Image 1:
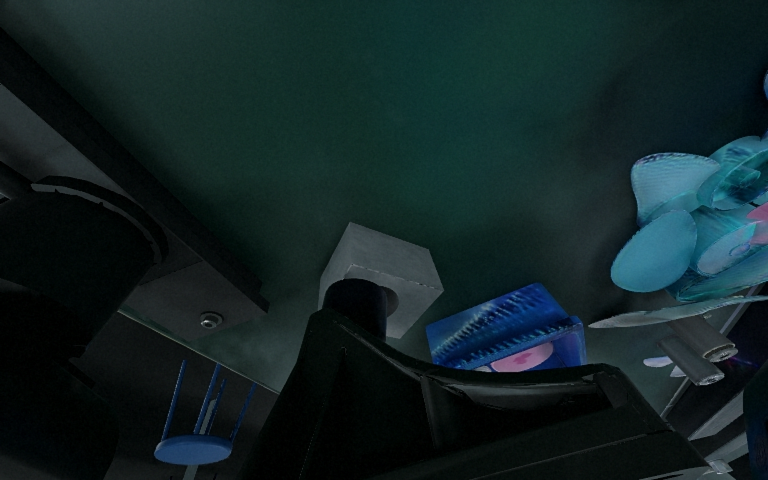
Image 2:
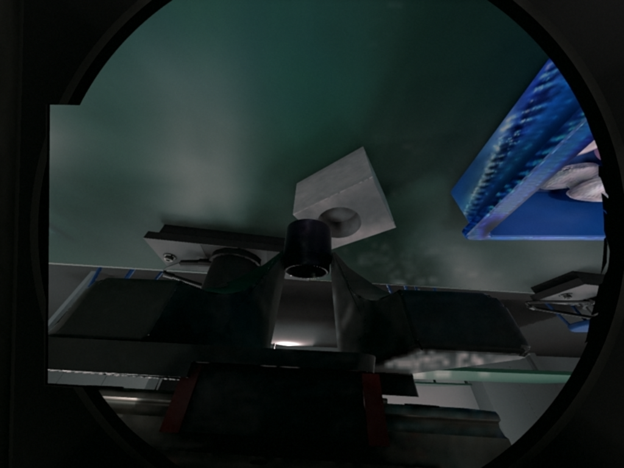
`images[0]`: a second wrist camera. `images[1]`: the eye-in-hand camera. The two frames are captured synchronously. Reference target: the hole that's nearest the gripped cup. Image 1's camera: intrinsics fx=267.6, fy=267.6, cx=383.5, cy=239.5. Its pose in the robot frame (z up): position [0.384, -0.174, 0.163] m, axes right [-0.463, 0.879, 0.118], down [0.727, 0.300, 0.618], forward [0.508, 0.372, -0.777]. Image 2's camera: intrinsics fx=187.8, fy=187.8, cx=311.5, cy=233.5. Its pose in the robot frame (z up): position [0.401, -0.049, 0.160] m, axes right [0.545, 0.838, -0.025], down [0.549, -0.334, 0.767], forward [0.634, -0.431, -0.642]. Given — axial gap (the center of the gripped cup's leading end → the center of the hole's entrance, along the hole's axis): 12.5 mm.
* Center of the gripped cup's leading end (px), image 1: x=356, y=297
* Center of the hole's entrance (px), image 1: x=371, y=305
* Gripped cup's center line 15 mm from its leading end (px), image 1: x=353, y=319
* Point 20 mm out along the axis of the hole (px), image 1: x=373, y=330
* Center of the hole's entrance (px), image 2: x=338, y=224
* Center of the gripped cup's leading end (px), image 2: x=309, y=230
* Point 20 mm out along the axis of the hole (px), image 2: x=340, y=241
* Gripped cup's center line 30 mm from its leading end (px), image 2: x=307, y=264
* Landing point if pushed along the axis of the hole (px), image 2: x=309, y=220
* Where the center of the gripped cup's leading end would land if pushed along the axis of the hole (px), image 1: x=355, y=281
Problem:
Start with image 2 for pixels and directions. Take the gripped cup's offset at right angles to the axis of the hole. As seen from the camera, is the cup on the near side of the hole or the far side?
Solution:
near
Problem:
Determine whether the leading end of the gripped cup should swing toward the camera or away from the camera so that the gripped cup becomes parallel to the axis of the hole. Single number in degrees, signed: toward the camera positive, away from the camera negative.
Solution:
-10
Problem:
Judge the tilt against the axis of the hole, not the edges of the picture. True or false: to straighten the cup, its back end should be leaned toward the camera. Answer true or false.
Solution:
true
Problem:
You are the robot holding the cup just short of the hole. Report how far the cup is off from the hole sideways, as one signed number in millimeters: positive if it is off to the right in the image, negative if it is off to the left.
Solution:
-25.9 mm
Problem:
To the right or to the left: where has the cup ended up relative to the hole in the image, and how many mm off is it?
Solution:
To the left, 25.9 mm
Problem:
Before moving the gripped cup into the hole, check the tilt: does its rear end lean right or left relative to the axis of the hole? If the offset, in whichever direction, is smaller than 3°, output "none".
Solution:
none
